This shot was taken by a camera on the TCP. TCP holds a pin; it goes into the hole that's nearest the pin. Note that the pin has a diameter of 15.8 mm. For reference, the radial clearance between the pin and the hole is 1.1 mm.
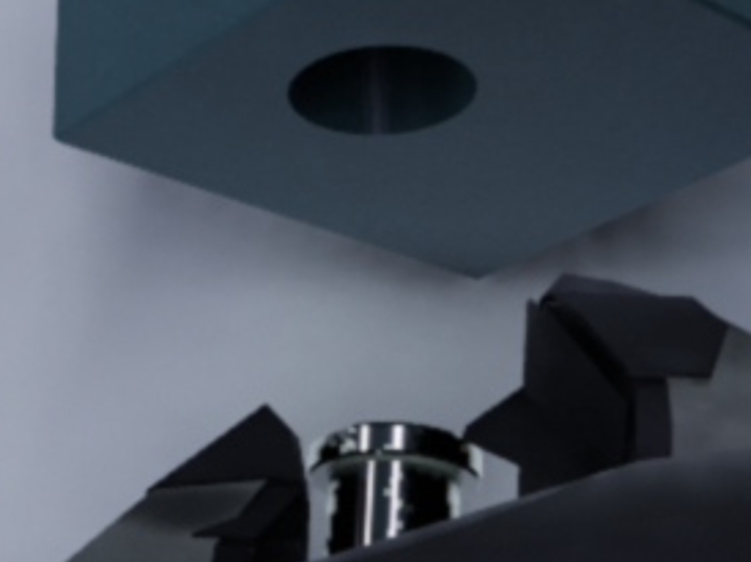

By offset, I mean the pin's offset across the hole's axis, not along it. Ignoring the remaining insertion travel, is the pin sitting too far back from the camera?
Yes.

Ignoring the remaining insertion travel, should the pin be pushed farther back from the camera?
No.

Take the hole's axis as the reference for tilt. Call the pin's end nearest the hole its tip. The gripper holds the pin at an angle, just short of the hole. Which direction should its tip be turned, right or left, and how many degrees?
Left, 5 degrees

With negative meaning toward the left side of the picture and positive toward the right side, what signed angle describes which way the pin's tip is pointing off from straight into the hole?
+5°

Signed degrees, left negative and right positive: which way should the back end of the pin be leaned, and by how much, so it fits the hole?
+5°
